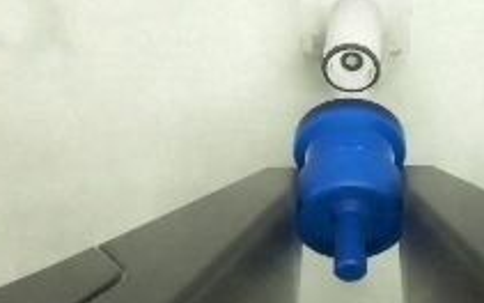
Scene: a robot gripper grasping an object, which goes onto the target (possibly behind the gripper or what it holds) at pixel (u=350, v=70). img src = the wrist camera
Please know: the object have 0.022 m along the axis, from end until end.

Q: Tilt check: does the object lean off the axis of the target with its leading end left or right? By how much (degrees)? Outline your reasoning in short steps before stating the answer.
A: Leading end at (349, 139)
20 mm back along its center line: (350, 257)
If it were straight, that would be at (340, 256)
The difference has a component of 10.3 px right
At about 9.12 px/mm, that's 10.3 / 9.12 = 1.1 mm
Its back end leans asin(1.1 / 20) = 3° that way, so its leading end points left
So: 3° left
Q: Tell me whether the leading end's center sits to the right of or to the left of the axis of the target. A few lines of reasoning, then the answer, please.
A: Leading end at (349, 139), target at (350, 70)
Gap along the axis ≈ 15.0 mm
Pushed straight on, it lands at (355, 73)
Its miss has a component of 4.5 px right
Scale that way ≈ 6.99 px/mm
Offset = 4.5 / 6.99 = 0.6 mm
So: right
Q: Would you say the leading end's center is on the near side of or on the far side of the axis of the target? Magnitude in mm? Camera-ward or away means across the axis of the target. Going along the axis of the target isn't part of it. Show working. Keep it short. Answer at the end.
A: Leading end at (349, 139), target at (350, 70)
Gap along the axis ≈ 15.0 mm
Pushed straight on, it lands at (355, 73)
Its miss has a component of 2.4 px to the far side
Scale that way ≈ 5.8 px/mm
Offset = 2.4 / 5.8 = 0.4 mm
So: 0.4 mm to the far side
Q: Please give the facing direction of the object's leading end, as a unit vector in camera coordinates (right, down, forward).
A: [-0.03, -0.68, 0.73]
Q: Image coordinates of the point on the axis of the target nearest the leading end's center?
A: (344, 136)
